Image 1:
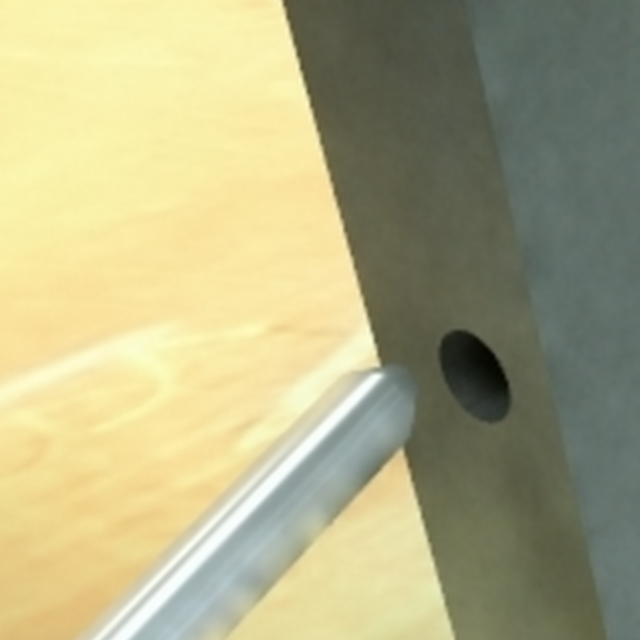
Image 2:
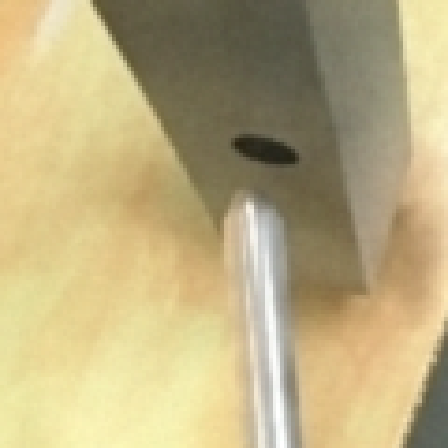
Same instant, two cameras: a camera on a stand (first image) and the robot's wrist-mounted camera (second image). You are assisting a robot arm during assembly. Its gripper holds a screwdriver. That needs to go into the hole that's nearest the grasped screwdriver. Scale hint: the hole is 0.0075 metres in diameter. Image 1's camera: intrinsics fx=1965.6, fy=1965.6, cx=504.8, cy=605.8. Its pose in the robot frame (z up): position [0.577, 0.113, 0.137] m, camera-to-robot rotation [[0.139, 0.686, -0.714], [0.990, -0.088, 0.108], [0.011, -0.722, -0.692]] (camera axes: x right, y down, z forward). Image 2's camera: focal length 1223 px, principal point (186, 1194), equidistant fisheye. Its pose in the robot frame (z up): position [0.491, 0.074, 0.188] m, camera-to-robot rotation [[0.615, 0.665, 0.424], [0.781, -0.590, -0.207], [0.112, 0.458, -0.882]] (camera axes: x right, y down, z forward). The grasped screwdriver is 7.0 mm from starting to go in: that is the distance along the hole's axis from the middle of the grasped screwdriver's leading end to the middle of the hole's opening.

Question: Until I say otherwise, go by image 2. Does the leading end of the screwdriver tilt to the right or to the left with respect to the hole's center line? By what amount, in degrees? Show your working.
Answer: Leading end at (250, 192)
20 mm back along its center line: (263, 356)
If it were straight, that would be at (201, 350)
The difference has a component of 61.3 px to the right
At about 9.5 px/mm, that's 61.3 / 9.5 = 6.5 mm
Its back end leans asin(6.5 / 20) = 19° that way, so its leading end points to the left
Answer: Left, 19 degrees
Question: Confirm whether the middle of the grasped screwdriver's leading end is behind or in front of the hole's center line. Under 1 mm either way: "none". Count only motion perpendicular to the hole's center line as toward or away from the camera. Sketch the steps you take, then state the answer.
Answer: Image 2: leading end at (250, 192), hole at (265, 150)
Image 1: leading end at (399, 382), hole at (474, 377)
Let g be the gap along the axis, d the offset away from image 2's camera, and s the offset to the right in image 2
s ≈ -0.2 mm
In image 2 it looks 5.2 mm out along the axis: 0.92 g + 0.4 d = 5.2
In image 1 it looks -2.3 mm across the axis (down is positive): 0.73 d + 0.68 s = -2.3
Solving: g = 6.9 mm, d = -3.0 mm
Answer: In front
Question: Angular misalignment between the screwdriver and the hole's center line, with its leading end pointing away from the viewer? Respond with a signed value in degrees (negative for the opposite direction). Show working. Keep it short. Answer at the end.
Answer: If it were straight, the screwdriver would be seen about 69° from end-on
It's seen about 68° from end-on
Its back end leans 69 - 68 = 1° toward the viewer, so its leading end points away from the viewer
Answer: 1
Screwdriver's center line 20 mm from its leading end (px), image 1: (246, 539)
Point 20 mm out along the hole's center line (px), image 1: (262, 501)
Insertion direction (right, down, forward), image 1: [0.71, -0.48, 0.51]
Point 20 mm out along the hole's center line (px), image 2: (218, 301)
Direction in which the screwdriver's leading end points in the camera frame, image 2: [-0.07, -0.91, -0.42]
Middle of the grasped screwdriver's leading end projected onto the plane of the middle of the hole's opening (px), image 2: (266, 140)
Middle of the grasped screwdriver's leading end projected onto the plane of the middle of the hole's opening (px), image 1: (470, 341)
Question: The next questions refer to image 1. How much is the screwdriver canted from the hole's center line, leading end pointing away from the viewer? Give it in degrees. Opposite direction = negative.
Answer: 15
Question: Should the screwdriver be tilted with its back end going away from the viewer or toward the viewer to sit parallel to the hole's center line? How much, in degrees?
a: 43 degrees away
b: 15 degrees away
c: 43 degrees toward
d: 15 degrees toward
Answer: b
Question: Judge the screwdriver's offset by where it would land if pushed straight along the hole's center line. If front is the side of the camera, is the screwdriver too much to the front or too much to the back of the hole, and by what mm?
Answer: Too much to the front, 1.9 mm.
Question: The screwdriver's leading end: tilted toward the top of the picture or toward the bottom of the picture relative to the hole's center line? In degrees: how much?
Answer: Up, 11 degrees
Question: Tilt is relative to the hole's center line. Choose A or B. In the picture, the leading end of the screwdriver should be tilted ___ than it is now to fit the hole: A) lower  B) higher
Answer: A
